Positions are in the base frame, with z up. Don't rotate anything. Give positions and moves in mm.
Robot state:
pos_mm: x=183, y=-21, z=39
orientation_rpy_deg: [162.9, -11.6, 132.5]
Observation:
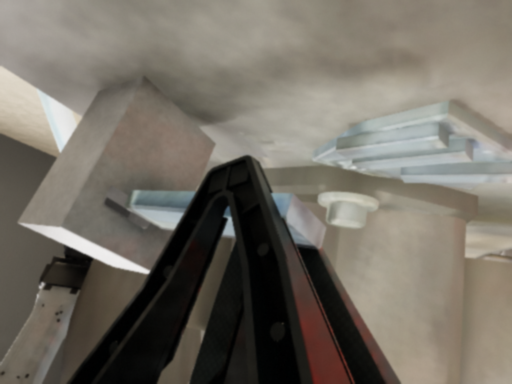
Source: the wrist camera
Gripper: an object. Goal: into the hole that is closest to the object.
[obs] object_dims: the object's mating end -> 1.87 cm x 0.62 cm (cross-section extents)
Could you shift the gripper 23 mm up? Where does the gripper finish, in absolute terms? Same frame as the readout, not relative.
x=183, y=-21, z=62
